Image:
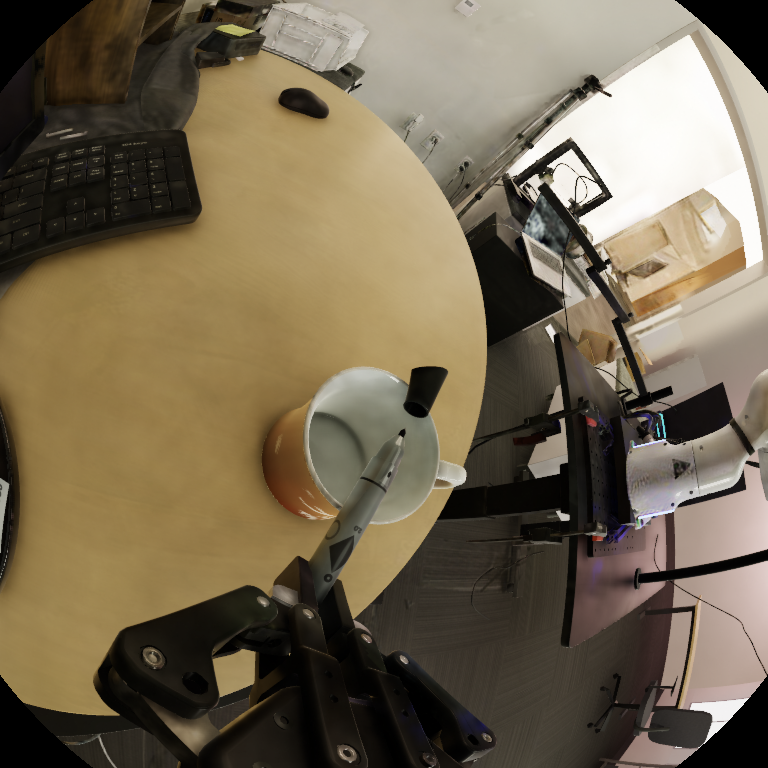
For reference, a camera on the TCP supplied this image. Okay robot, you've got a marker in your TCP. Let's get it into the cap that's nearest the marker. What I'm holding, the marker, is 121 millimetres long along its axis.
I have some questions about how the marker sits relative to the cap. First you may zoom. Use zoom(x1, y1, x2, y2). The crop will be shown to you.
zoom(350, 350, 480, 480)
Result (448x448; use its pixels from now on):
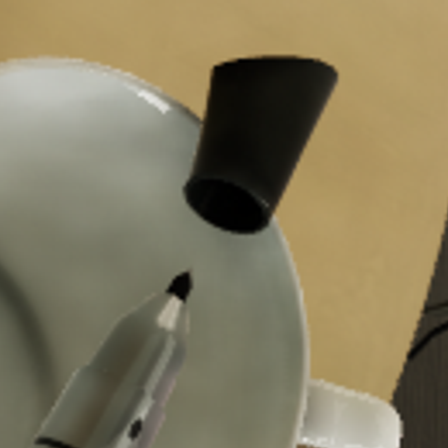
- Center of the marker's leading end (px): (191, 268)
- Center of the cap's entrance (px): (226, 205)
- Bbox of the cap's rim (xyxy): [189, 177, 263, 231]
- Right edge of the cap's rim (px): (262, 223)
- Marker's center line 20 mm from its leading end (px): (132, 373)
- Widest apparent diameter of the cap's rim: 80 px
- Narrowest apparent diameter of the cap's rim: 45 px
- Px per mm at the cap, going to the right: 5.8
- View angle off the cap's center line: 55.5°
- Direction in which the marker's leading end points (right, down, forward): [0.47, -0.73, 0.51]
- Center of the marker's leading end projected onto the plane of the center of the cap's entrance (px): (237, 174)
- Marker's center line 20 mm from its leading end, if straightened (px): (139, 371)

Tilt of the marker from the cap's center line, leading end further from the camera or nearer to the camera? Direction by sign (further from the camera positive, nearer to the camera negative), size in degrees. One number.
-5.0

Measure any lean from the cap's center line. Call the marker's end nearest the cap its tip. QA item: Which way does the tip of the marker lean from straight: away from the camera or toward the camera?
The tip leans 5.0° toward the camera.

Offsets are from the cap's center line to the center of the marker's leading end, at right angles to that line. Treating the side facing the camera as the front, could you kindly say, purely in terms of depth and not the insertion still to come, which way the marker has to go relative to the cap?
Toward the back

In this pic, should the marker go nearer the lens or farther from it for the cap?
Farther
